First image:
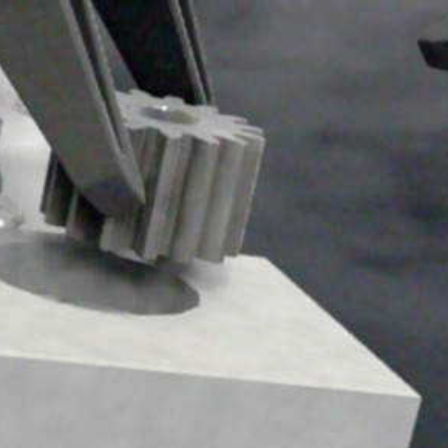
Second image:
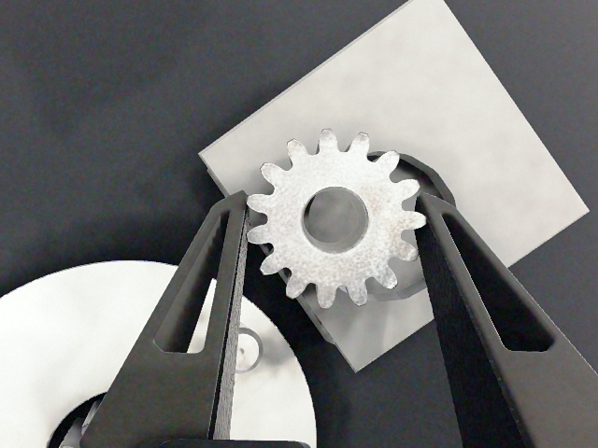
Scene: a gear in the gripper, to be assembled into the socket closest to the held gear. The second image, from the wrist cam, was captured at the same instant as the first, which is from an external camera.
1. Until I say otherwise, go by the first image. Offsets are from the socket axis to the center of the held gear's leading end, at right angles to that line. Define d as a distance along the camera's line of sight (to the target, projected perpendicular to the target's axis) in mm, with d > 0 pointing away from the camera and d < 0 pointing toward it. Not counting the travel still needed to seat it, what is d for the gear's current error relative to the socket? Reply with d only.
15.1
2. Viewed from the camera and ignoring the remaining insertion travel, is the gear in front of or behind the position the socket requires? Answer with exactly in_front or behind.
behind
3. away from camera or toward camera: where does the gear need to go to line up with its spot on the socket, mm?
toward camera, 15.1 mm
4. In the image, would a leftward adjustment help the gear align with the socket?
Yes
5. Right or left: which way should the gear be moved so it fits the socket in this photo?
left
